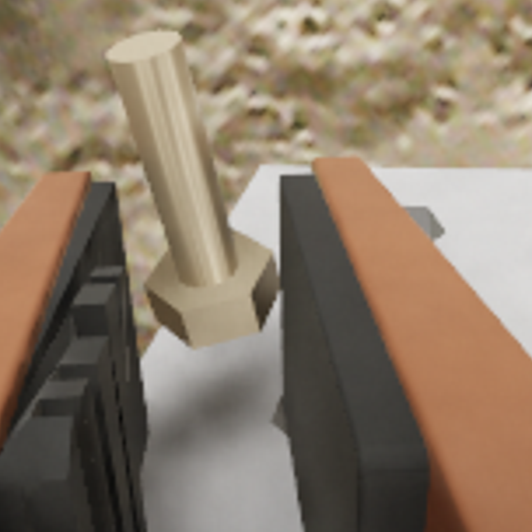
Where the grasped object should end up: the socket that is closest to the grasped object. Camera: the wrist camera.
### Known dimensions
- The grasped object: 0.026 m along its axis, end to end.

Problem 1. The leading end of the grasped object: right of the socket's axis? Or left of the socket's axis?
left
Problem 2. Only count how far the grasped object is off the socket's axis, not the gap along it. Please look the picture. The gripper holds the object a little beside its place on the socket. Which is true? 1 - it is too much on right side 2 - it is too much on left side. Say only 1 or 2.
2
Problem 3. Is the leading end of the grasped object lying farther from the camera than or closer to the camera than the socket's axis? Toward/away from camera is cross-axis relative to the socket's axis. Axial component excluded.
farther
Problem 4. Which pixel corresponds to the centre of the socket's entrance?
(338, 404)
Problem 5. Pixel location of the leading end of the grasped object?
(219, 304)
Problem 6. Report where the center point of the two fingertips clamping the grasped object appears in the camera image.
(210, 303)
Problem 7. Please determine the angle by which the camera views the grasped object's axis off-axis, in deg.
51
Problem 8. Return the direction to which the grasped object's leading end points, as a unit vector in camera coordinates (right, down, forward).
[0.21, 0.80, 0.56]
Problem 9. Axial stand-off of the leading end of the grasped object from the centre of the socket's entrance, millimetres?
16 mm
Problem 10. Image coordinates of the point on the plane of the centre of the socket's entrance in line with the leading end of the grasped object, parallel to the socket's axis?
(252, 413)
